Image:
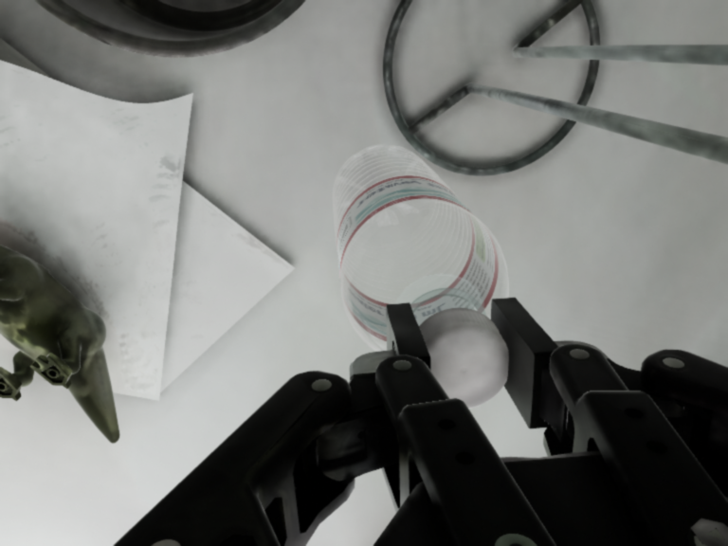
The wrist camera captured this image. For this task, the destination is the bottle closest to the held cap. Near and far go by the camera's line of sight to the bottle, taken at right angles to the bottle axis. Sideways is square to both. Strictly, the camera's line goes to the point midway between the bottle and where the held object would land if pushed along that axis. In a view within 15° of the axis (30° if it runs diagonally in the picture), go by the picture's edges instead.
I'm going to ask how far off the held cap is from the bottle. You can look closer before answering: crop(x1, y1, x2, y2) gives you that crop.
crop(370, 250, 550, 430)
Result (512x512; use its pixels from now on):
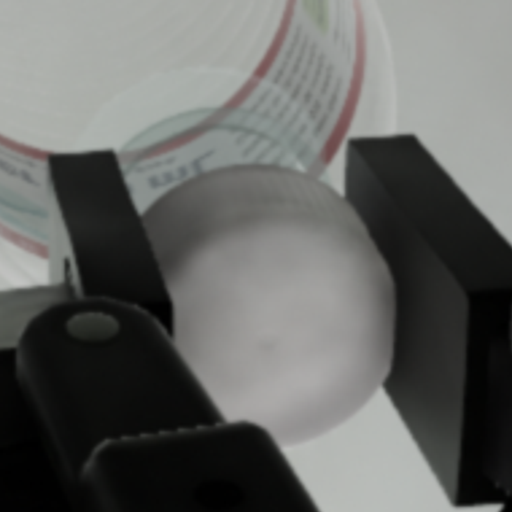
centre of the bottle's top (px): [212, 228]
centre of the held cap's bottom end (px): [243, 285]
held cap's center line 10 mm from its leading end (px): [265, 334]
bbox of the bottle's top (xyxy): [86, 111, 335, 338]
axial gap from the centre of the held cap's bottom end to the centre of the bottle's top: 12.9 mm
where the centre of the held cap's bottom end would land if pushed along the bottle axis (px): [216, 226]
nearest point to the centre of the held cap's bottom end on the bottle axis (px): [239, 287]

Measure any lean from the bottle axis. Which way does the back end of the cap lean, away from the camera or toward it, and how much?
Toward the camera, 2.9 degrees.

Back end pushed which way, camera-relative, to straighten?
Away from the camera.
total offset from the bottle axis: 0.5 mm
